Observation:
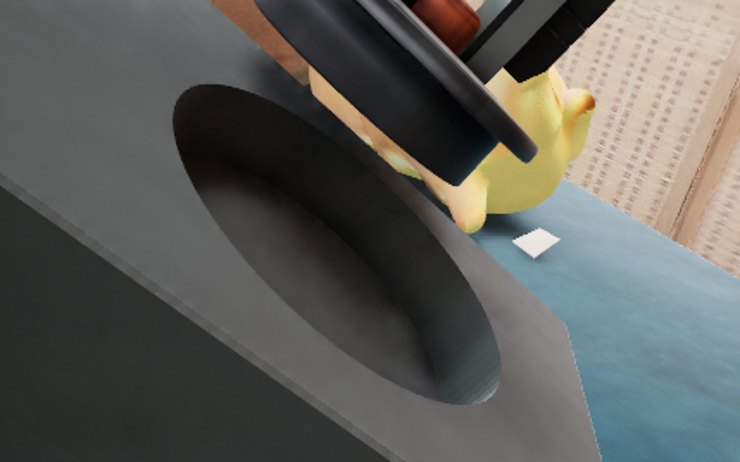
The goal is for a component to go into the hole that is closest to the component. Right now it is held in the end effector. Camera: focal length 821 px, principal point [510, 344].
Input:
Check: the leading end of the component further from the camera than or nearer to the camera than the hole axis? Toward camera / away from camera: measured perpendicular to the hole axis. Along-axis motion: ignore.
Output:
further
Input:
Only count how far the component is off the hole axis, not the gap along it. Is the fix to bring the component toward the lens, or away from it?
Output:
Toward the lens, 31.0 mm.
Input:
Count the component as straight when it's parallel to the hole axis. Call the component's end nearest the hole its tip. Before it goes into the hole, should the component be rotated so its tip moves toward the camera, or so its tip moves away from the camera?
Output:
It should be rotated so its tip moves away from the camera.
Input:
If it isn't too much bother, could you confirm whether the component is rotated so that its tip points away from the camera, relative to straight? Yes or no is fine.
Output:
No
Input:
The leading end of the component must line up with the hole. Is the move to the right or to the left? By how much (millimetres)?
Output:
16.3 mm right
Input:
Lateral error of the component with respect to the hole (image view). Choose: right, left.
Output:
Left
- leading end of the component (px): [361, 95]
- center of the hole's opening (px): [358, 240]
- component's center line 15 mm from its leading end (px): [415, 34]
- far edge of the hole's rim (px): [392, 190]
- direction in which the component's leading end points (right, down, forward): [-0.69, 0.70, 0.18]
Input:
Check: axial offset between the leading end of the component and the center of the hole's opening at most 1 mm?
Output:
no
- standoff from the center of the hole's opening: 9.5 mm
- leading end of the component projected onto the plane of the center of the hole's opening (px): [328, 131]
